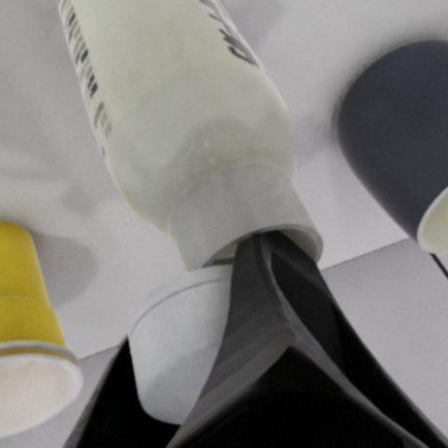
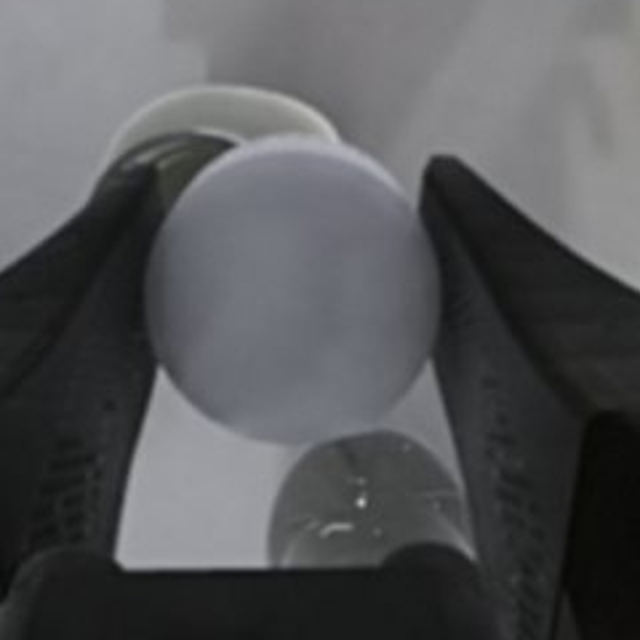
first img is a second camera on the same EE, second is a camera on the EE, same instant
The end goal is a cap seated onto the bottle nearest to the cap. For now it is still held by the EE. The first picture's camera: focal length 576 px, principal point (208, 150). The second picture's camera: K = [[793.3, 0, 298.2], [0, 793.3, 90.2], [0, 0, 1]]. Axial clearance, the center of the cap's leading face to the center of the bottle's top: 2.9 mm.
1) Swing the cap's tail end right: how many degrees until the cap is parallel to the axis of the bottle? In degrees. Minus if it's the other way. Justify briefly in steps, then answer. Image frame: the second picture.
Leading end at (294, 264)
10 mm back along its center line: (293, 284)
If it were straight, that would be at (292, 276)
The difference has a component of 1.3 px right
At about 7.37 px/mm, that's 1.3 / 7.37 = 0.2 mm
Its tail end leans asin(0.2 / 10) = 1° that way, so its leading end points left
=> -1
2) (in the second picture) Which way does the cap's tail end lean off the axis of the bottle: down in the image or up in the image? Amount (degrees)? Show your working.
Leading end at (294, 264)
10 mm back along its center line: (293, 284)
If it were straight, that would be at (292, 276)
The difference has a component of 8.1 px down in the image
At about 7.47 px/mm, that's 8.1 / 7.47 = 1.1 mm
Its tail end leans asin(1.1 / 10) = 6° that way, so its leading end points up in the image
=> Down, 6°
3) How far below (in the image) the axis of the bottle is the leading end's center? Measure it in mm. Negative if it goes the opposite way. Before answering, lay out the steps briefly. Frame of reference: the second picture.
Leading end at (294, 264), bottle at (187, 240)
Gap along the axis ≈ 2.9 mm
Pushed straight on, it lands at (295, 261)
Its miss has a component of 20.6 px down in the image
Scale that way ≈ 6.64 px/mm
Offset = 20.6 / 6.64 = 3.1 mm
=> 3.1
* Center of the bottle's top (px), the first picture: (259, 270)
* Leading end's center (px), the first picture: (208, 316)
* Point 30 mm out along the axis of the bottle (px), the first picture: (314, 389)
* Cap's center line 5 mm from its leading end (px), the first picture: (212, 334)
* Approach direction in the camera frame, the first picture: [-0.32, -0.67, 0.67]
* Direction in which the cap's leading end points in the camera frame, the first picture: [-0.23, -0.64, 0.73]
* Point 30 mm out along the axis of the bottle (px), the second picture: (143, 274)
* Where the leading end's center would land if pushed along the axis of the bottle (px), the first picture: (204, 306)
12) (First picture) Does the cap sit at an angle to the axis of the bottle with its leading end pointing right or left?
Right
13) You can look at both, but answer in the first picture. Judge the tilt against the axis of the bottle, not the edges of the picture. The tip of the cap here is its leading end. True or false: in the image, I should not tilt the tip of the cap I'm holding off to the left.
False
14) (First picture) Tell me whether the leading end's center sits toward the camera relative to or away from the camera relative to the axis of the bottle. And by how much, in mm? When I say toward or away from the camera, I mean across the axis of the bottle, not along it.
Away, 5.8 mm
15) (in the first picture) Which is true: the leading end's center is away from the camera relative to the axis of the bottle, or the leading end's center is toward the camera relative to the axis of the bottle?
Away
